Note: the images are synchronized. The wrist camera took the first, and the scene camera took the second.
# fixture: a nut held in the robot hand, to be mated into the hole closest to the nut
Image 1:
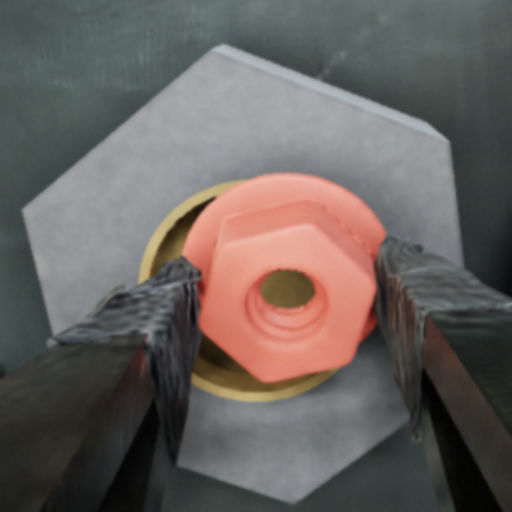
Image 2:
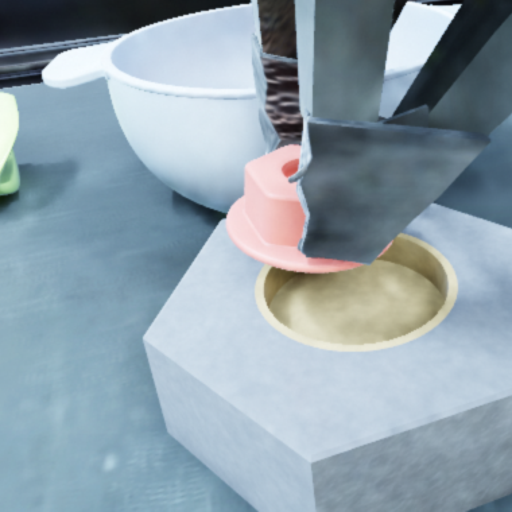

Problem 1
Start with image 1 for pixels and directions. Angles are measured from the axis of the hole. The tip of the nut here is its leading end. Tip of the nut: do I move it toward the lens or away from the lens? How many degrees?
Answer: Away from the lens, 7°
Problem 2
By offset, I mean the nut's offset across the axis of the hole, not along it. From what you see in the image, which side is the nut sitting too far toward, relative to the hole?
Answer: The right
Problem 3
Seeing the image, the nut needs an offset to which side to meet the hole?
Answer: The left
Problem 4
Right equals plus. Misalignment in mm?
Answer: 5 mm
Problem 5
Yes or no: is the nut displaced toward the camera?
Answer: Yes
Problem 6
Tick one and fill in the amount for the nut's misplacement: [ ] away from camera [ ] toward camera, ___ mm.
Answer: Toward camera, 8 mm
